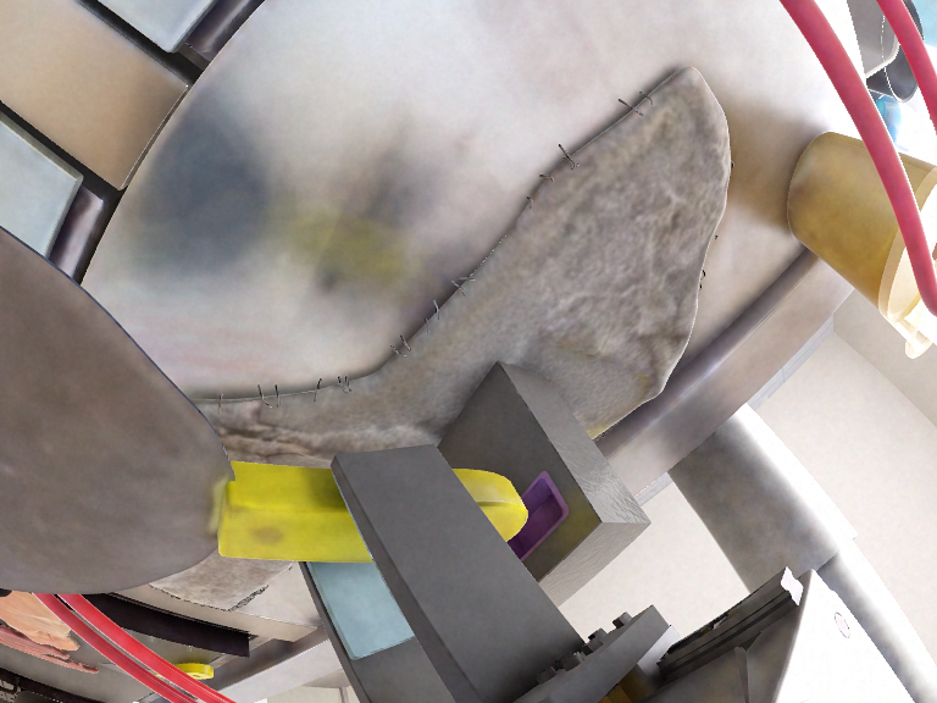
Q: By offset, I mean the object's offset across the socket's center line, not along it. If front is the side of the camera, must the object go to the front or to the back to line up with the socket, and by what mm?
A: To the back, 6.8 mm.
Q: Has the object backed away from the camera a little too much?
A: No
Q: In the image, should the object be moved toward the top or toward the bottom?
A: Bottom
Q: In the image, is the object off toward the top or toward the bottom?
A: Top
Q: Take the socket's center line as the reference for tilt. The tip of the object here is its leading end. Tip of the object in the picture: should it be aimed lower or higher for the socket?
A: lower
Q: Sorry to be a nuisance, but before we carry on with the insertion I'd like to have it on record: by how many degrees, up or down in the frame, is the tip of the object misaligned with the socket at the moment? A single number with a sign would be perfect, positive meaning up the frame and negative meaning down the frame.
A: +6°
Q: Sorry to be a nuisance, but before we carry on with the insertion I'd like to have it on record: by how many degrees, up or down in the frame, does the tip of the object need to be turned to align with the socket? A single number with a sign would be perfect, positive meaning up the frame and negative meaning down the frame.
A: -6°
